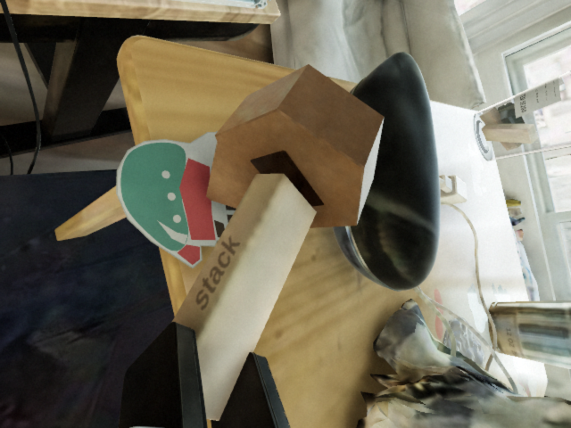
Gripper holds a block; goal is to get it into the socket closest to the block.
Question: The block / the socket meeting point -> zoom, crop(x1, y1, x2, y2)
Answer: crop(60, 90, 390, 420)
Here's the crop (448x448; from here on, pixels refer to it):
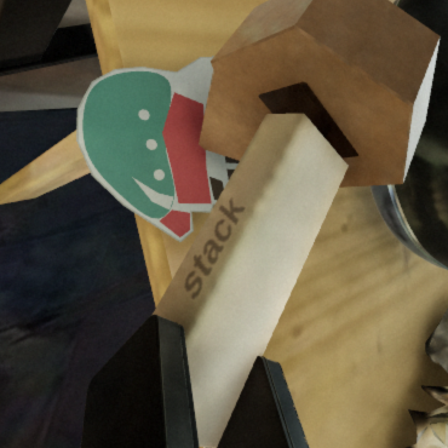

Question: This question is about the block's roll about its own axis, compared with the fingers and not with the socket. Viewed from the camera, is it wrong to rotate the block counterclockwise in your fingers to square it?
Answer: No

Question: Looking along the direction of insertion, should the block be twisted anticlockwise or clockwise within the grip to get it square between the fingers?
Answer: anticlockwise
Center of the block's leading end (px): [309, 140]
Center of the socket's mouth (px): [309, 126]

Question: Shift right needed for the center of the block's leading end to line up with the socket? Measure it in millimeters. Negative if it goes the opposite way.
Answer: -1.9

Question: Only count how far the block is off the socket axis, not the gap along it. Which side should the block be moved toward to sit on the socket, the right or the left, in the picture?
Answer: left
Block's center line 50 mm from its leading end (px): [220, 313]
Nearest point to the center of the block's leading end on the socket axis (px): [302, 138]
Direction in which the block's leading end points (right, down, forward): [0.42, -0.84, 0.36]
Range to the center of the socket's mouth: 11.9 cm
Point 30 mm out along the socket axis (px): [261, 211]

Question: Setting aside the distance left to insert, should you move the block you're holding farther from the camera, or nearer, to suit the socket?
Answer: Farther

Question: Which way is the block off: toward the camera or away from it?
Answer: Toward the camera, 1.0 mm.

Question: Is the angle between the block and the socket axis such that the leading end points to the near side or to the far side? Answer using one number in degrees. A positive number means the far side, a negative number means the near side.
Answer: -10

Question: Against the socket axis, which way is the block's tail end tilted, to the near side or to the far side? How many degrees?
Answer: Far side, 10 degrees

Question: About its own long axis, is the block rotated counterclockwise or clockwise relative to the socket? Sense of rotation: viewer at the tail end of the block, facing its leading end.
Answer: Clockwise

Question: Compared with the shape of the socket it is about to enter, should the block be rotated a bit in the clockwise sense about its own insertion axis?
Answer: No
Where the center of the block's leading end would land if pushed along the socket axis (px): [315, 127]
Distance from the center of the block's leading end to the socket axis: 2.1 mm
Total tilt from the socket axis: 10 degrees
